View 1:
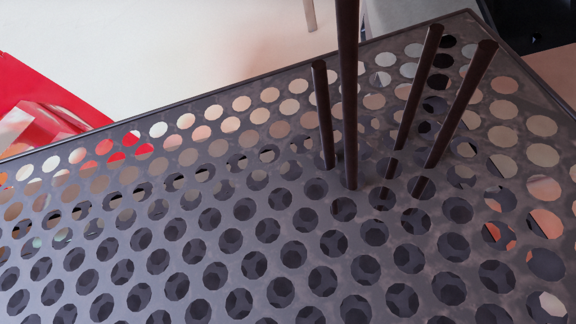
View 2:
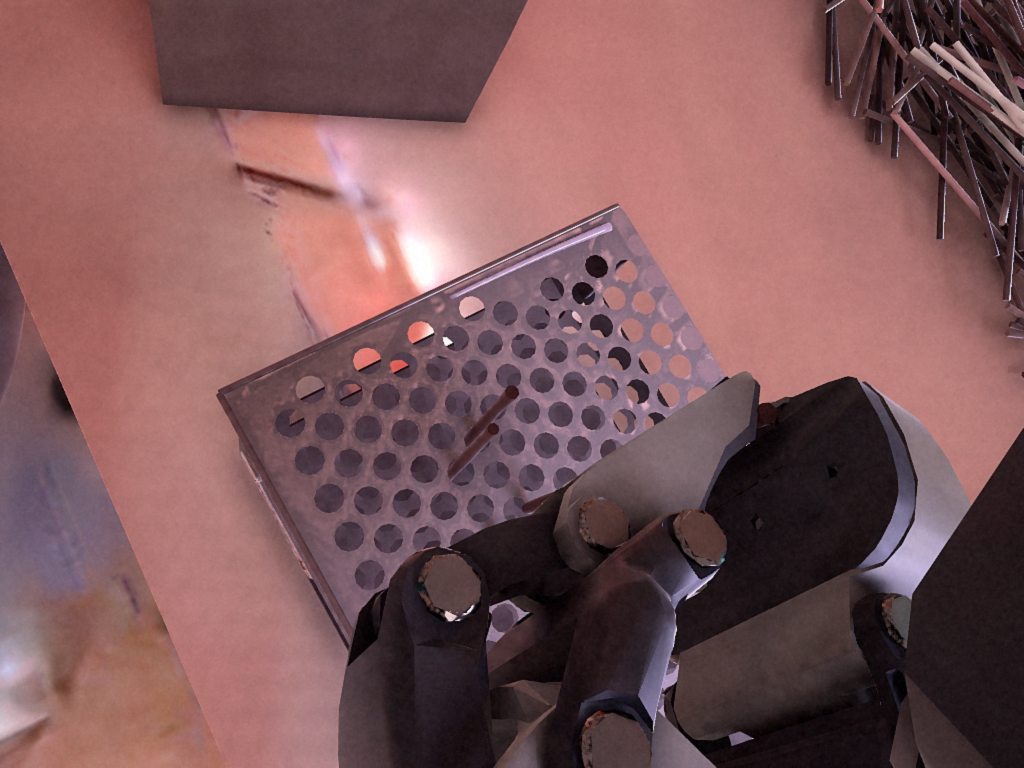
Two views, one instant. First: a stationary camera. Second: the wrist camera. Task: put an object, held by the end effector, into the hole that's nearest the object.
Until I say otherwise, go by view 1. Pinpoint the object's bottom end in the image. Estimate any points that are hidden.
(352, 185)

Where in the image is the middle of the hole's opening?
(352, 178)

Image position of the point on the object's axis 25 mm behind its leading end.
(351, 143)

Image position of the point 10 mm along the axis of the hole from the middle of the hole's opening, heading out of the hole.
(351, 162)

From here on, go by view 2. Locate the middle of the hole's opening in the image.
(516, 511)

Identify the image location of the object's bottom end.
(527, 508)

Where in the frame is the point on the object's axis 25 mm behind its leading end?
(558, 496)

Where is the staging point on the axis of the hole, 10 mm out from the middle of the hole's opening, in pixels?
(526, 506)

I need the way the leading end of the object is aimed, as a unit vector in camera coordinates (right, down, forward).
[-0.31, 0.27, 0.91]

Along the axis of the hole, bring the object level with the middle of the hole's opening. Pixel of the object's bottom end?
(526, 509)

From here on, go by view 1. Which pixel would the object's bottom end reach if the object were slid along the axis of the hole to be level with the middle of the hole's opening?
(352, 187)

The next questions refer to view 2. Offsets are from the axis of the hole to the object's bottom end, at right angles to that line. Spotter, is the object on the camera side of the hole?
No

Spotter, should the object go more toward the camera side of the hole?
Yes

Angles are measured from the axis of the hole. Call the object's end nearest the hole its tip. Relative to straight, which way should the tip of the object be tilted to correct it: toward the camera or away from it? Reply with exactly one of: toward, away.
away
